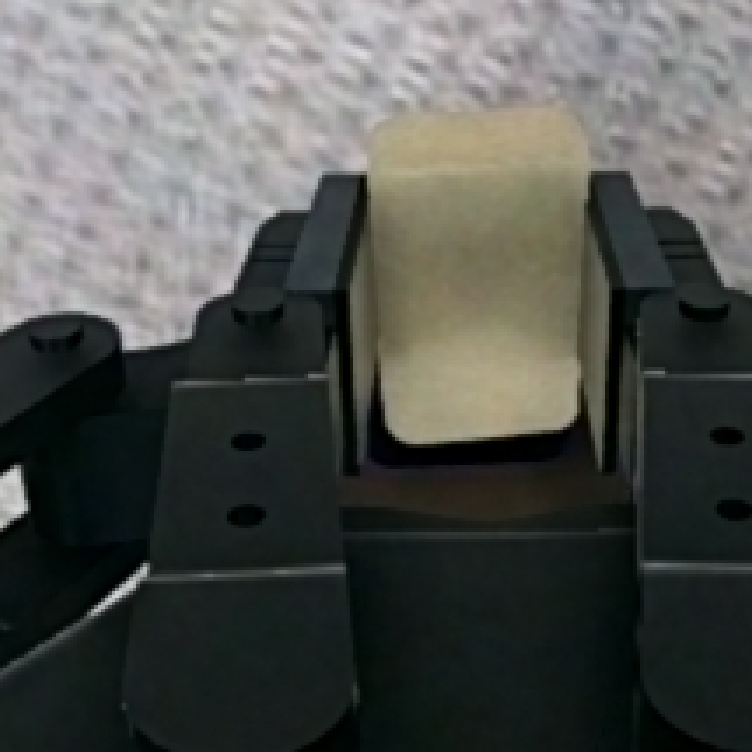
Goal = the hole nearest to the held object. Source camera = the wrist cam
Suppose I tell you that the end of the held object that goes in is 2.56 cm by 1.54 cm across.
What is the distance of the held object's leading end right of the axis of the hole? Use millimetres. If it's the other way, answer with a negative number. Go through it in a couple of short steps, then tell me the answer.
Leading end at (478, 404), hole at (466, 418)
Gap along the axis ≈ 2.4 mm
Pushed straight in, it lands at (478, 417)
Its miss has a component of 12.6 px right
Scale that way ≈ 7.38 px/mm
Offset = 12.6 / 7.38 = 1.7 mm
Answer: 1.7
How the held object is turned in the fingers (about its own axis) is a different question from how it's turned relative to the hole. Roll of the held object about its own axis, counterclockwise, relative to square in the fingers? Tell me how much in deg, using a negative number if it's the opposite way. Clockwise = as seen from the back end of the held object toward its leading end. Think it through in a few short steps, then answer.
Across its leading end, its midline runs from (384, 412) to (571, 396)
Square in the fingers, that would run from (384, 405) to (572, 403)
So it's rolled about 7° counterclockwise
Answer: 7
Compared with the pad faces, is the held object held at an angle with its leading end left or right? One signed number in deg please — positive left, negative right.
0
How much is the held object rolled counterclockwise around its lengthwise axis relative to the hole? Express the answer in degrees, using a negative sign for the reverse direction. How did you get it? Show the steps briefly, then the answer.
Across its leading end, its midline runs from (384, 412) to (571, 396)
Matched to the hole, that would run from (384, 407) to (572, 401)
So it's rolled about 5° counterclockwise
Answer: 5
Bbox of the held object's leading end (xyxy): [383, 363, 575, 449]
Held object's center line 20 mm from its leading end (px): (478, 286)
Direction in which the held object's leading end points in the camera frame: [0.00, 0.87, 0.49]
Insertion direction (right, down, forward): [0.01, 0.86, 0.51]
